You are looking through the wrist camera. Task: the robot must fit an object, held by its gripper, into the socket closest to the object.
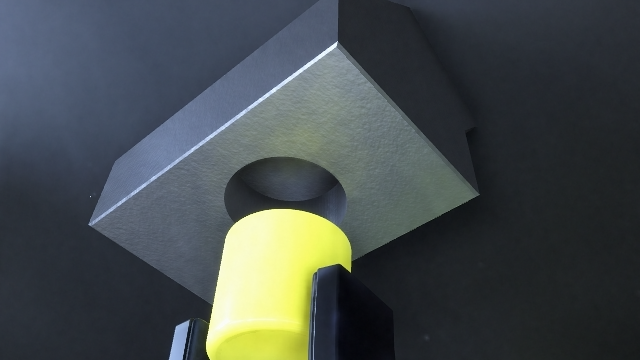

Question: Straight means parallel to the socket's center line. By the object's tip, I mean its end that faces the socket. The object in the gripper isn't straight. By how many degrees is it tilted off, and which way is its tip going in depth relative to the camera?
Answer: 4°, tip toward the camera
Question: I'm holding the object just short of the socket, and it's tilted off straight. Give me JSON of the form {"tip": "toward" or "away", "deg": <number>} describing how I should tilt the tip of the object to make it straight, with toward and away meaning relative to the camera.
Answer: {"tip": "away", "deg": 4}
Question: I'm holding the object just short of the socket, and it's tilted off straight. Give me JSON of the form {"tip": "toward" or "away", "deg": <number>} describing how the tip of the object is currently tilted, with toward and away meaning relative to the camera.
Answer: {"tip": "toward", "deg": 4}
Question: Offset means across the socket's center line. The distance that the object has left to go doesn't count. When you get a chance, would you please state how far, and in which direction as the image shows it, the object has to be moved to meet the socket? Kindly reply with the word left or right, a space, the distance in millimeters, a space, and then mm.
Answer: left 1.8 mm
